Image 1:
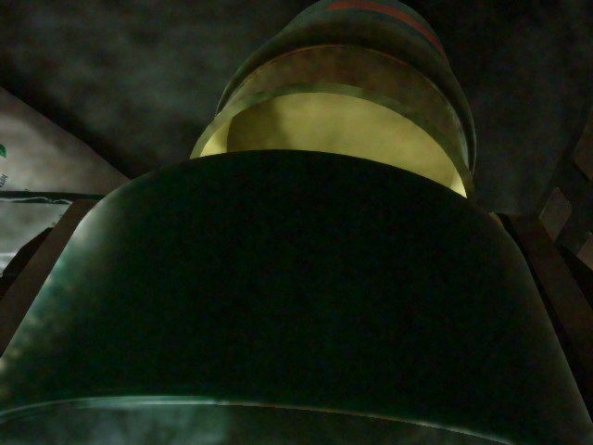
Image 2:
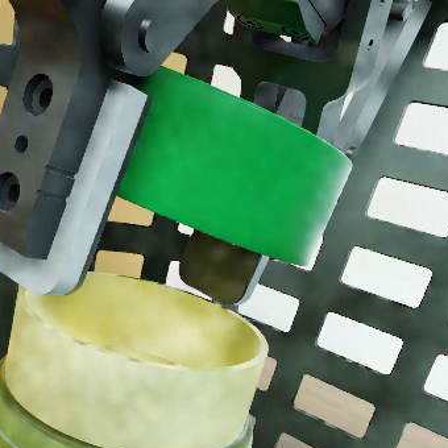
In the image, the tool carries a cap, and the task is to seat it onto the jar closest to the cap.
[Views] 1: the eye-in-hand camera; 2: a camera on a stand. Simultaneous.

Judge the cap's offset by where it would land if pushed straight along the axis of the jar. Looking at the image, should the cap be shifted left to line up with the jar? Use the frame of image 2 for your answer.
No
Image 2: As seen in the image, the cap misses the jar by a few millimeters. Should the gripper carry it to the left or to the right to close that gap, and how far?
To the right, 0.7 mm
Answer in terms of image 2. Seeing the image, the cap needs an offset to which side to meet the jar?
The right
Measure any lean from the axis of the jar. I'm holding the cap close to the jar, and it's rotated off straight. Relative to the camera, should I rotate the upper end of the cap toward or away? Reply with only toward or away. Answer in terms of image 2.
toward
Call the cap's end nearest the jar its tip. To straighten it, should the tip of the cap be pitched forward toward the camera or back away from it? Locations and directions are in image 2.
The tip should be pitched back away from the camera.
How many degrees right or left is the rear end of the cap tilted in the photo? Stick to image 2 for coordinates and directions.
9° right.
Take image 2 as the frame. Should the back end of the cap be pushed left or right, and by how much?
Left, 9°
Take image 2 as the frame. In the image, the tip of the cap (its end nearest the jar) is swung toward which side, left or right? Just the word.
left
